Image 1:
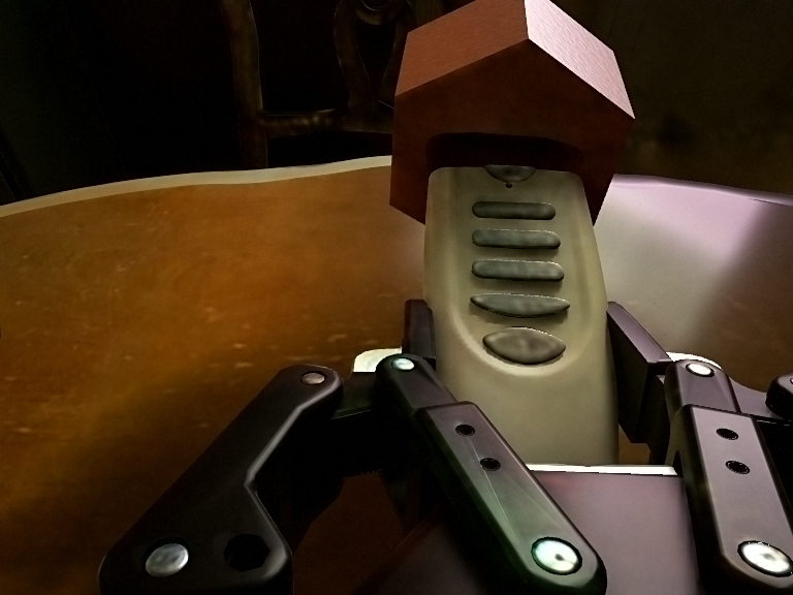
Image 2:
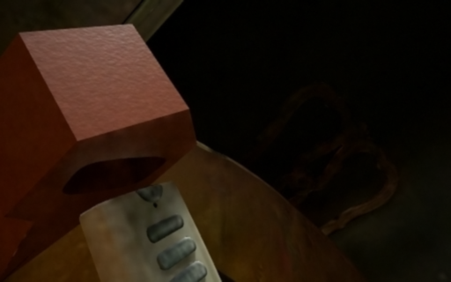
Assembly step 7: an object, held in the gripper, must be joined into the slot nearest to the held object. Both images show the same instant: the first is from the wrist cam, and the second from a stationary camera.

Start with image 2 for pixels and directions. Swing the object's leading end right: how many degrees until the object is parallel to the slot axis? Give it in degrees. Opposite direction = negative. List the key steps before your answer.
Leading end at [129, 195]
30 mm back along its center line: [158, 263]
If it were straight, that would be at [165, 259]
The difference has a component of 8.8 px left
At about 2.66 px/mm, that's 8.8 / 2.66 = 3.3 mm
Its back end leans asin(3.3 / 30) = 6° that way, so its leading end points right
Final answer: -6
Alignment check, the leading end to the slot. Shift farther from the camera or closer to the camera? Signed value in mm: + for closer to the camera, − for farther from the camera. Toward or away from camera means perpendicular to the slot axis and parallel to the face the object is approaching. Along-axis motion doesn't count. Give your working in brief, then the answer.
Image 2: leading end at [129, 195], slot at [119, 174]
Image 1: leading end at [502, 186], slot at [501, 166]
Let g be the gap along the axis, d the offset away from image 2's camera, and s the offset to the right in image 2
s ≈ -0.6 mm
In image 2 it looks 9.5 mm out along the axis: 0.94 g + 0.34 d = 9.5
In image 1 it looks -0.1 mm across the axis (right is positive): 0.65 d + 0.76 s = -0.1
Solving: g = 9.9 mm, d = 0.5 mm
Final answer: +0.5
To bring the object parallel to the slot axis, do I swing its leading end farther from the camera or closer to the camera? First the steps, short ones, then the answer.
If it were straight, the object would be seen about 74° from end-on
It's seen about 85° from end-on
Its back end leans 85 - 74 = 11° farther from the camera, so its leading end points closer to the camera
Final answer: farther
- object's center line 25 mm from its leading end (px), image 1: [506, 249]
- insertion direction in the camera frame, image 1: [0.10, -0.73, 0.67]
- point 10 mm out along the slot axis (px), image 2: [130, 194]
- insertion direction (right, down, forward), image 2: [-0.55, -0.80, 0.26]
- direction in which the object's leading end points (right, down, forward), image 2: [-0.42, -0.90, 0.12]
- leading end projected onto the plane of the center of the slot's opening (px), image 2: [118, 175]
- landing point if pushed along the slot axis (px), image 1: [501, 168]
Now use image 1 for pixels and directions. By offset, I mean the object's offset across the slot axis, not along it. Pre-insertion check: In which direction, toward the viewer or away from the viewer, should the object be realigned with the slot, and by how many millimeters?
Toward the viewer, 0.8 mm
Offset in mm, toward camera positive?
-0.8 mm
